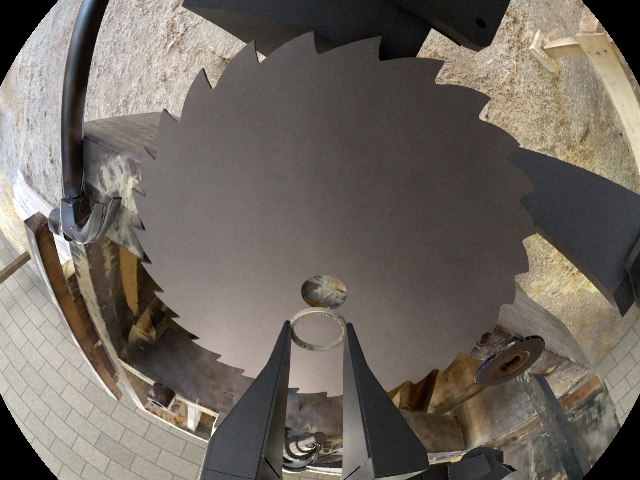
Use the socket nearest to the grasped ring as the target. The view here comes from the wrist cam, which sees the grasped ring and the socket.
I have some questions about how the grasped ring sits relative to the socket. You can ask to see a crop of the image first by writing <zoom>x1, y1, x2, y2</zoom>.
<zoom>250, 210, 380, 340</zoom>
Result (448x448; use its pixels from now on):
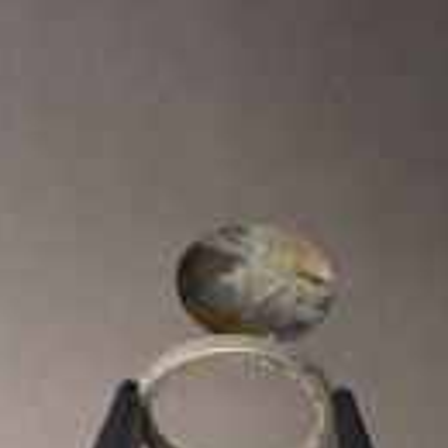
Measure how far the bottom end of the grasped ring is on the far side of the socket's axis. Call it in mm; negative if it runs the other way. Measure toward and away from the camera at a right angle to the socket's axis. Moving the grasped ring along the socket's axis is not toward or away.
-6.3
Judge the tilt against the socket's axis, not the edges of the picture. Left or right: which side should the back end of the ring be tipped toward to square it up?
Left
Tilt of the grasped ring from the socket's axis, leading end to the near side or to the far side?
far side
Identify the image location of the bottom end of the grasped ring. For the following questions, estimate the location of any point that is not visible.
(235, 409)
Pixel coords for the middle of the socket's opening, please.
(254, 288)
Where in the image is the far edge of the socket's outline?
(246, 344)
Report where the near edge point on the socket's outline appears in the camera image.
(264, 224)
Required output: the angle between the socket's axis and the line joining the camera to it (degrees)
40.7
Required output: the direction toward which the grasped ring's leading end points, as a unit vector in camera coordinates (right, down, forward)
[0.00, -0.40, 0.92]
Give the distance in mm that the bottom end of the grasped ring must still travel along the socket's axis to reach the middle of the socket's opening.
36.5 mm
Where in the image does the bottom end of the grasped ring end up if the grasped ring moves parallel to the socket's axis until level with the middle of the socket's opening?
(256, 262)
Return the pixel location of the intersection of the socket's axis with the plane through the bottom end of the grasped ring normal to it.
(233, 435)
